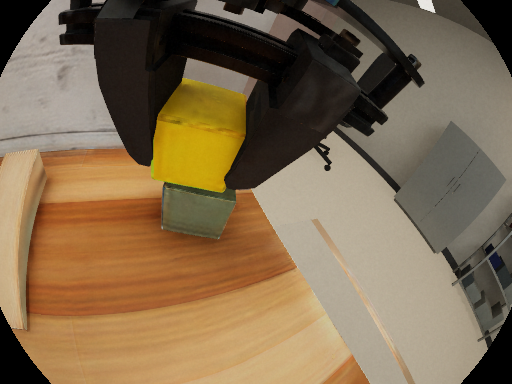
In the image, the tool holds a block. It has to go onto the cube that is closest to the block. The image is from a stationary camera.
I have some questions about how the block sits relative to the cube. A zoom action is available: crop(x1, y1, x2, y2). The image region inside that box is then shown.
crop(90, 60, 260, 230)
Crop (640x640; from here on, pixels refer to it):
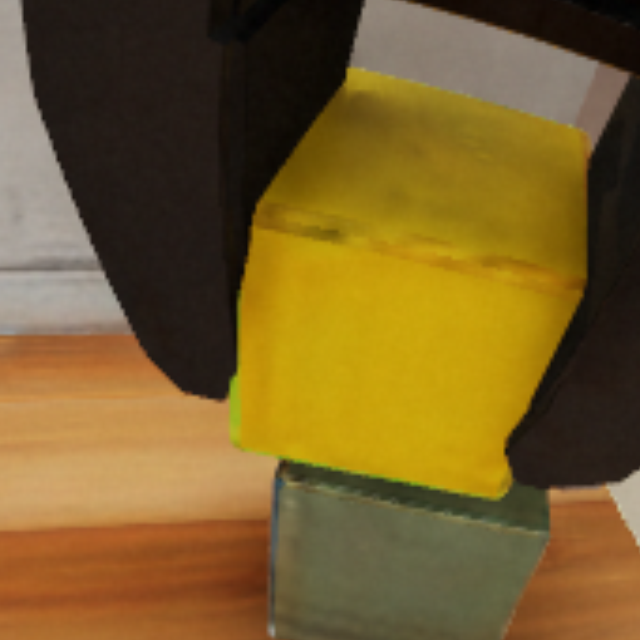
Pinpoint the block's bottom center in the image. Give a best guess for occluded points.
(385, 376)
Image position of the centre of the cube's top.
(427, 419)
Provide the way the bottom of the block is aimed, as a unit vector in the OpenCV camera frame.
[-0.40, 0.55, 0.73]
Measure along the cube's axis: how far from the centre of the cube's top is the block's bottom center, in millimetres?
4.7 mm
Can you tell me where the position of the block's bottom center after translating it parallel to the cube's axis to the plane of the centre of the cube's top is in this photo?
(377, 409)
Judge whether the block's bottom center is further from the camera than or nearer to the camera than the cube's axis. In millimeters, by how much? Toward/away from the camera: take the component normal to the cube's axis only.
Nearer, 0.4 mm
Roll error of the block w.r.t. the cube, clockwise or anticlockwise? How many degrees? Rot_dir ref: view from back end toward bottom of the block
Anticlockwise, 2°
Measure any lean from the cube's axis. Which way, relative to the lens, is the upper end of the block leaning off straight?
Toward the lens
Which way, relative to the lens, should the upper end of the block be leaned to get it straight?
Away from the lens
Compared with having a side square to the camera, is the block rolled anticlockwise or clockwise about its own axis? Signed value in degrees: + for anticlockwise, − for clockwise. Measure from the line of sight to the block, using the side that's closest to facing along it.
1
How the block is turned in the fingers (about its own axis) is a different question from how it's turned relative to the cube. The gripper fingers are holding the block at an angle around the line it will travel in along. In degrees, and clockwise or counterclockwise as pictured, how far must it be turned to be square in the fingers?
2 degrees, clockwise
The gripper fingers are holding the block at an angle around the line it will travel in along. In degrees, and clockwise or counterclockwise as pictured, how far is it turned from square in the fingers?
2 degrees, counterclockwise
